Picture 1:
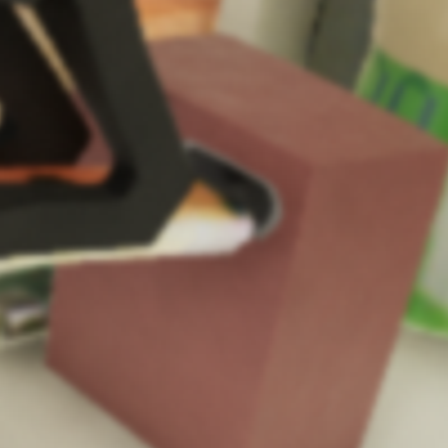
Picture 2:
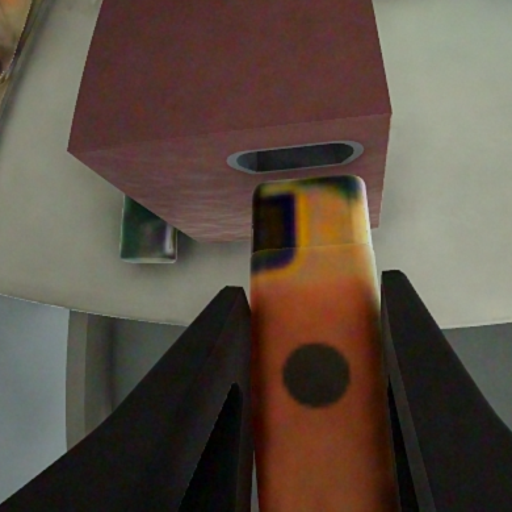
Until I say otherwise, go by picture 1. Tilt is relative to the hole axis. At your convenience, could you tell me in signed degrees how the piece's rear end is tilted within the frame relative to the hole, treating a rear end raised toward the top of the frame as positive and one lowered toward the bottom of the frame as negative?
+8°

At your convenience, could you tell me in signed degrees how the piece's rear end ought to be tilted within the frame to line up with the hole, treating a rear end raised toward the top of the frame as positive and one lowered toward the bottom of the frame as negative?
-8°

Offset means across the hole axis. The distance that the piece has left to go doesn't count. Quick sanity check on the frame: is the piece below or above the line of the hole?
Below

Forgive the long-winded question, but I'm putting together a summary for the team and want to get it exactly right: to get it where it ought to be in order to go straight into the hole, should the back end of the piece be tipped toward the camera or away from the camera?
Away

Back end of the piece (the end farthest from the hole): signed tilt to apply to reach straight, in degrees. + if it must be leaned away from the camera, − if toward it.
4°
